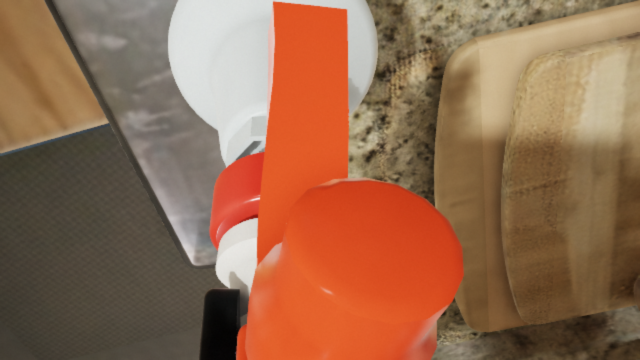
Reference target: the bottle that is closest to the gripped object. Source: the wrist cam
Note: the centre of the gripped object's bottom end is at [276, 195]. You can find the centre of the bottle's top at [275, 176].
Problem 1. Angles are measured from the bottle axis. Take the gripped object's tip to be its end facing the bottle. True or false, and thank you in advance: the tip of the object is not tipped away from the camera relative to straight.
True

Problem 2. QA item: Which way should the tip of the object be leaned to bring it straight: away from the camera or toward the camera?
The tip should be leaned 12.0° away from the camera.
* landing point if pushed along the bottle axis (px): [276, 184]
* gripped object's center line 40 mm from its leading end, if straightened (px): [276, 310]

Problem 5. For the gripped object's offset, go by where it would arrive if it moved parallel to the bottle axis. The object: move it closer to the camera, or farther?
Closer

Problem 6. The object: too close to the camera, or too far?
Too far
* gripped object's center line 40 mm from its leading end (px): [276, 333]
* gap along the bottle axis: 5.2 mm
